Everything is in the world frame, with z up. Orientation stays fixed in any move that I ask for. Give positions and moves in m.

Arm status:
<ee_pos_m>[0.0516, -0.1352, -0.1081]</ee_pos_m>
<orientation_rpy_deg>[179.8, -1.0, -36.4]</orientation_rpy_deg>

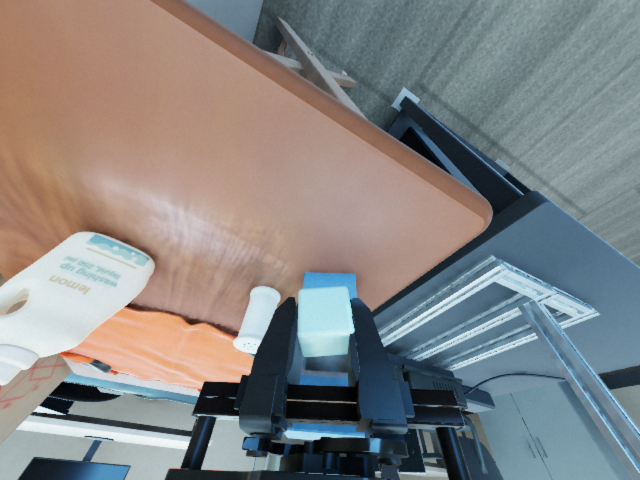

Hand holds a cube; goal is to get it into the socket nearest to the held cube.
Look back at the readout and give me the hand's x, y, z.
[0.0516, -0.1352, -0.1081]

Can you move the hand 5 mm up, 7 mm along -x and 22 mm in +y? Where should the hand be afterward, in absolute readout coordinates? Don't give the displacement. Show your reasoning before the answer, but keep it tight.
Now at [0.0516, -0.1352, -0.1081]
Move by [-0.0070, 0.0220, 0.0050]
x: 0.0516 - 0.0070 = 0.0446
y: -0.1352 + 0.0220 = -0.1132
z: -0.1081 + 0.0050 = -0.1031
Answer: [0.0446, -0.1132, -0.1031]

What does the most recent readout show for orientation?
[179.8, -1.0, -36.4]
